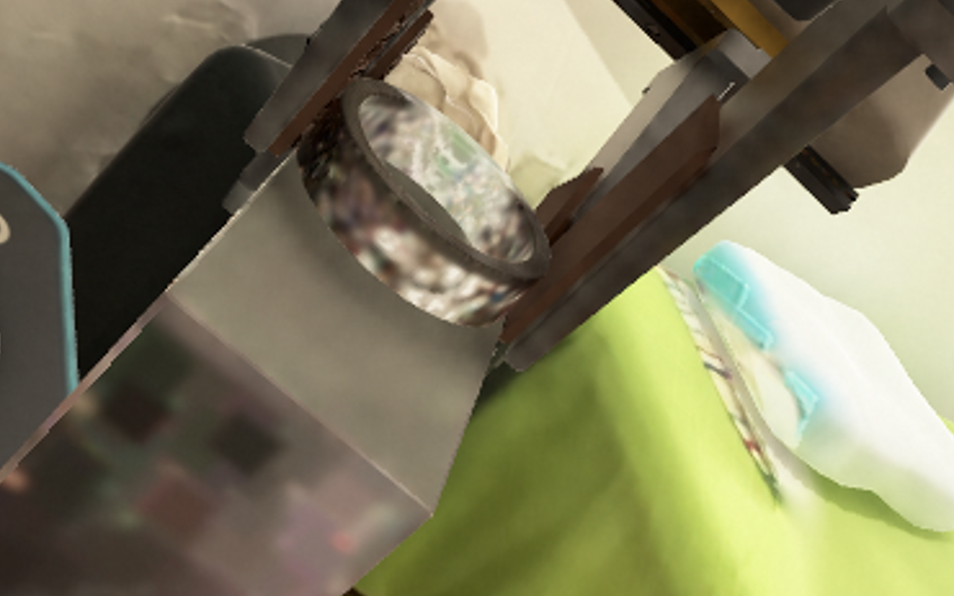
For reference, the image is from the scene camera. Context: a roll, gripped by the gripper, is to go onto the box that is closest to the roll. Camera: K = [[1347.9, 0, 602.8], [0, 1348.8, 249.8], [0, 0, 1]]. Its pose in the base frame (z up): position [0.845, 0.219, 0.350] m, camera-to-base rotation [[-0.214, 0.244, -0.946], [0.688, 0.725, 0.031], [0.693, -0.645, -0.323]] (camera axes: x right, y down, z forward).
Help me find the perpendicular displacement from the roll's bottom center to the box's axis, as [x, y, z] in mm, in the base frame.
[5.6, 3.0, 0.0]
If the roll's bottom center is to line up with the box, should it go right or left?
Right
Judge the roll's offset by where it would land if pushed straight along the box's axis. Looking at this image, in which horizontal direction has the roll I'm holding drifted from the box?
To the left.
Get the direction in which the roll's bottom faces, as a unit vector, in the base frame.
[0.01, 0.02, -1.00]
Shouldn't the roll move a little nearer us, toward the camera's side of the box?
Yes
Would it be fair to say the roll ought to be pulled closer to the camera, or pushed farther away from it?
pulled
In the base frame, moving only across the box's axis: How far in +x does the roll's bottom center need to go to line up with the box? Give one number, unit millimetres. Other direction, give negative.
5.6
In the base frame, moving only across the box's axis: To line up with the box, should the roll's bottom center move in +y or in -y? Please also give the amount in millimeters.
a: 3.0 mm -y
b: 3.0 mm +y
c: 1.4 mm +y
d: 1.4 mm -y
b
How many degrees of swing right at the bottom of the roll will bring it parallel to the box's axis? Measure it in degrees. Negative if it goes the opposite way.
-1.1
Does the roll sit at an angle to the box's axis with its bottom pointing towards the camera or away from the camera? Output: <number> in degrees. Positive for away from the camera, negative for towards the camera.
-0.7
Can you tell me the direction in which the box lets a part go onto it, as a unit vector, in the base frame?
[0.00, 0.00, -1.00]
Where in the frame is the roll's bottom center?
(404, 225)
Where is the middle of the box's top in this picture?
(391, 261)
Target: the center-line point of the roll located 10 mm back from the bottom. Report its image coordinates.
(443, 184)
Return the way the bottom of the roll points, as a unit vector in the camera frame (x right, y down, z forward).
[-0.68, 0.66, 0.31]
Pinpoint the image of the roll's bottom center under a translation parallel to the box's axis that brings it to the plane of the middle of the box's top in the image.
(390, 239)
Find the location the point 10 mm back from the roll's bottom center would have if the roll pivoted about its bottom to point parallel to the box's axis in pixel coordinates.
(444, 185)
